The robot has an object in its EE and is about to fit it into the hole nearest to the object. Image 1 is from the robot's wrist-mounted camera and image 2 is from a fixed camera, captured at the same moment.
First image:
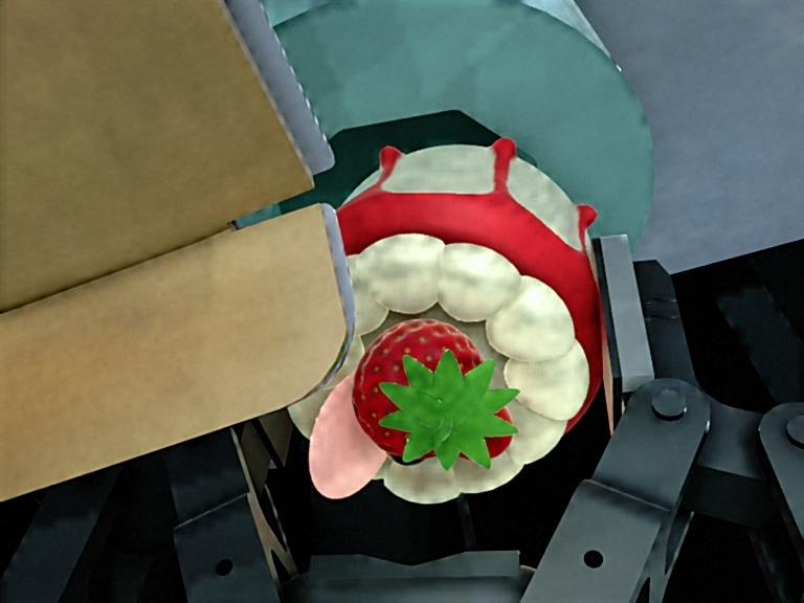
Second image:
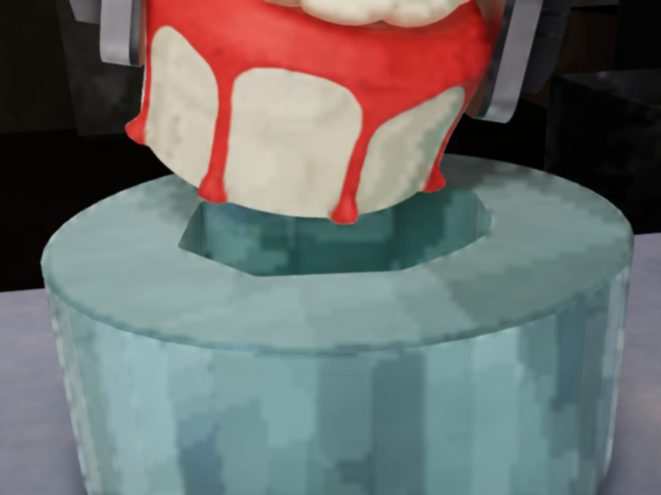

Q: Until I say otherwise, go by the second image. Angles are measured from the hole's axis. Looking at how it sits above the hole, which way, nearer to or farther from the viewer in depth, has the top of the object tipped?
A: Toward the viewer
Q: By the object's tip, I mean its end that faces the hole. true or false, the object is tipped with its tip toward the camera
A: false
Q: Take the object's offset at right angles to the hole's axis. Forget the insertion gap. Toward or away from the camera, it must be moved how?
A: Away from the camera
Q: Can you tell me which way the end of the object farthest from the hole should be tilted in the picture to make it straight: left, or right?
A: Left
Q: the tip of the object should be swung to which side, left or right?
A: right
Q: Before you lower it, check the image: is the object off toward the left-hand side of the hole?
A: Yes
